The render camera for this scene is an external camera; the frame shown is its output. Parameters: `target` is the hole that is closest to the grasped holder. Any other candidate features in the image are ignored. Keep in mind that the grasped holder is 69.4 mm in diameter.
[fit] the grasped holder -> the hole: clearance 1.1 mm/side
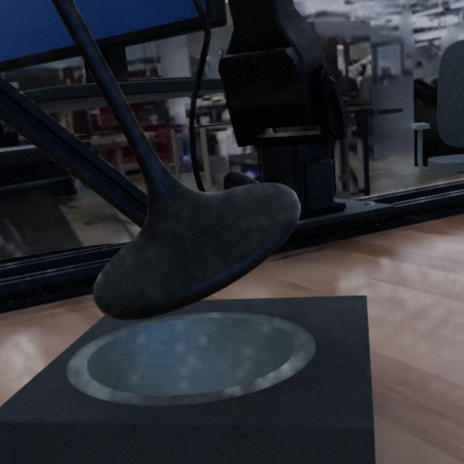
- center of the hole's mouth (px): (191, 350)
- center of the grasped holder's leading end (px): (197, 253)
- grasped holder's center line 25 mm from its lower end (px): (160, 182)
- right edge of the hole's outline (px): (294, 339)
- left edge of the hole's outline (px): (87, 361)
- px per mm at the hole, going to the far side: 1.0
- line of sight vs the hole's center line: 69.4°
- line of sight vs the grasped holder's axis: 70.5°
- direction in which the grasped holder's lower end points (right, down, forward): [0.44, 0.81, 0.38]
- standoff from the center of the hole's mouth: 36.9 mm
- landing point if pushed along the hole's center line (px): (209, 364)
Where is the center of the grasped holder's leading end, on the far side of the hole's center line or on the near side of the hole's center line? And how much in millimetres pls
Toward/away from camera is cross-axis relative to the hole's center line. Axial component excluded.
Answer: 14.3 mm to the near side
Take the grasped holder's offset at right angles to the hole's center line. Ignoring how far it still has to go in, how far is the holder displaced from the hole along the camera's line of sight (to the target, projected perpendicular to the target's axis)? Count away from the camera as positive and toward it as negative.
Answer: -14.3 mm
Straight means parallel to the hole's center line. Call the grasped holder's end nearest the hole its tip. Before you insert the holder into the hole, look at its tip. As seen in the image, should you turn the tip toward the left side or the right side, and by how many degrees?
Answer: The left side, 21.2 degrees
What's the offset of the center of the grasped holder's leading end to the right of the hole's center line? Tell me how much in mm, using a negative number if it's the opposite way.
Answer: +5.5
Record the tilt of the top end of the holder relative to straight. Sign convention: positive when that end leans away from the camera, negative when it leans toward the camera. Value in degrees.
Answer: -8.5°
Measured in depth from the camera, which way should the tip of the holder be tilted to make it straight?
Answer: Toward the camera
